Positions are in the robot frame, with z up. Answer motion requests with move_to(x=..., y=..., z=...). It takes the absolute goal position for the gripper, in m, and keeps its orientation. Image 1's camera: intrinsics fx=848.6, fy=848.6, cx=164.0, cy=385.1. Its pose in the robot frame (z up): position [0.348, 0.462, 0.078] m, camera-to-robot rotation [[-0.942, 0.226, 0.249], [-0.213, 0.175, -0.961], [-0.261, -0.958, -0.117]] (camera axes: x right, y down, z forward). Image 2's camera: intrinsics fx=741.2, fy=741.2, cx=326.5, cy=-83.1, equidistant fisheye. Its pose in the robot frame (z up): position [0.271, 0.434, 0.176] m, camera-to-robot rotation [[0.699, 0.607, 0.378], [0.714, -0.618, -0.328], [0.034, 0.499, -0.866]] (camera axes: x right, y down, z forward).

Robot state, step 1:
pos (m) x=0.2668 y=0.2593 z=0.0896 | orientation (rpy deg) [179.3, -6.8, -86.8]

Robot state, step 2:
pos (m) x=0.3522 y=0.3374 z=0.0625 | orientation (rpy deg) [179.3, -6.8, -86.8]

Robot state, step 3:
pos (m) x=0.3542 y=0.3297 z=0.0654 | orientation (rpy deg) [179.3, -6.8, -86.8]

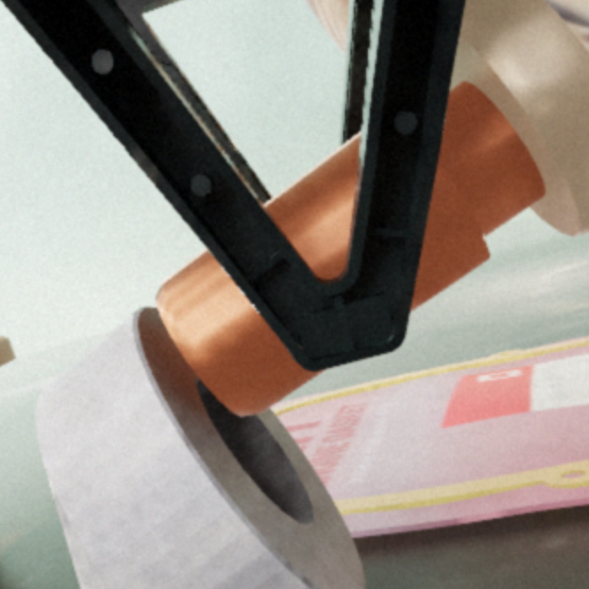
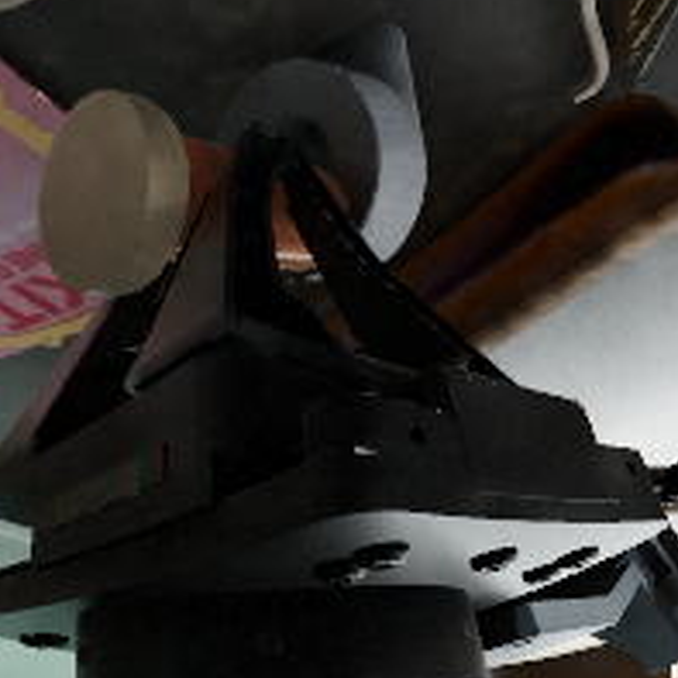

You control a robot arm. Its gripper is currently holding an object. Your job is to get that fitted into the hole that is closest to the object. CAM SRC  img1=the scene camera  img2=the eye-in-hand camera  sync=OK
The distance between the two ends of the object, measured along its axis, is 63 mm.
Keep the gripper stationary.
move_to(x=0.3542, y=0.3297, z=0.0654)
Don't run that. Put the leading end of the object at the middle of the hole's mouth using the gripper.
move_to(x=0.3505, y=0.3250, z=0.0481)
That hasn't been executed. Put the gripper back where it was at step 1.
move_to(x=0.2668, y=0.2593, z=0.0896)
